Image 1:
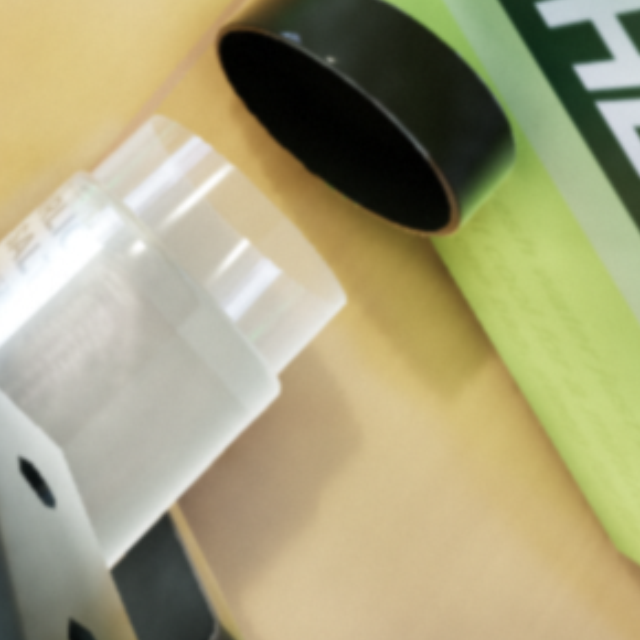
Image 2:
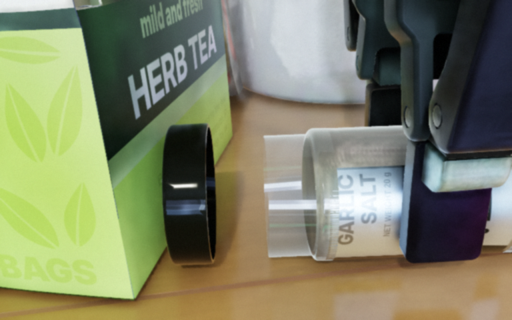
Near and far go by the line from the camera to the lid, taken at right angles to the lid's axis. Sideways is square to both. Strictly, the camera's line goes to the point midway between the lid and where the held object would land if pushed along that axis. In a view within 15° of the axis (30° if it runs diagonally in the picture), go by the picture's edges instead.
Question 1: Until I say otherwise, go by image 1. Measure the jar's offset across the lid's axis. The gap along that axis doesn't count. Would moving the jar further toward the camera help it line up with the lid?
Yes
